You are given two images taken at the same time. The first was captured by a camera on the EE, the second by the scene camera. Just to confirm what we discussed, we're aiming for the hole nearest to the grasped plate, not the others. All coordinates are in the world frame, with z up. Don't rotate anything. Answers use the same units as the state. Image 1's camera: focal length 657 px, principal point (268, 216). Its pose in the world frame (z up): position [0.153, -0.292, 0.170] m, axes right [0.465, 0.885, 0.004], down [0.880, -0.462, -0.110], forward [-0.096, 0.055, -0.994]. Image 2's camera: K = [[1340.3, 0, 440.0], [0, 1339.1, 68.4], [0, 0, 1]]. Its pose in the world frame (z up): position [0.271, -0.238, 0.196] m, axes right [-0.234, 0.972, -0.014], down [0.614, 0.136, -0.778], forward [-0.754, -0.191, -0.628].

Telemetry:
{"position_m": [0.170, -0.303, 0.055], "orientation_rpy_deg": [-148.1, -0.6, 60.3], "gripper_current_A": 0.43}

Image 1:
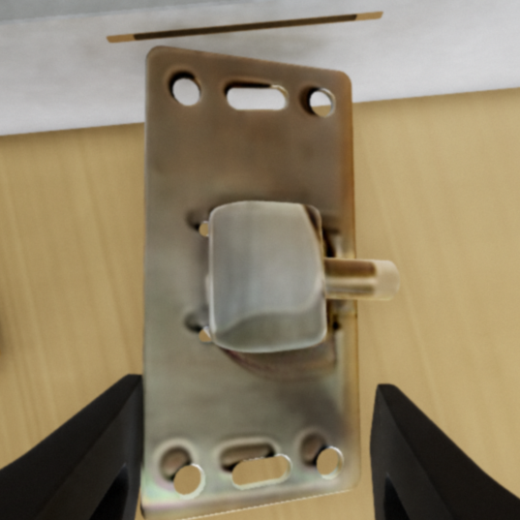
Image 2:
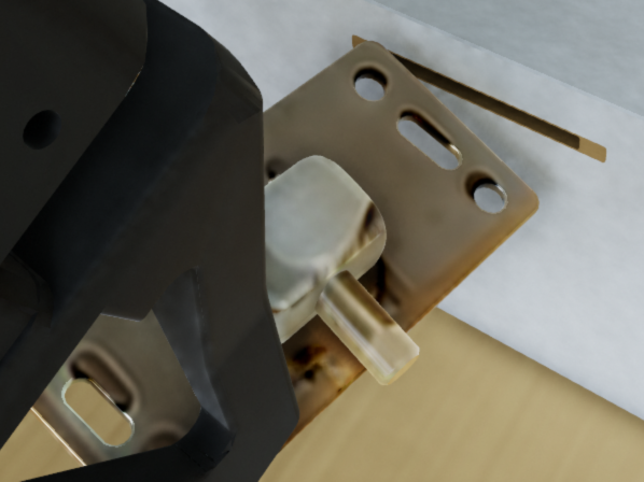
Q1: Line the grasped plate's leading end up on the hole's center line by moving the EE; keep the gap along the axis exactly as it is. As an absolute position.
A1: [0.170, -0.304, 0.055]
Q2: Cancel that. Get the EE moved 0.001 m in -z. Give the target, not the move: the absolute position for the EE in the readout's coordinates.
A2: [0.170, -0.303, 0.054]
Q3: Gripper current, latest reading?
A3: 0.43 A
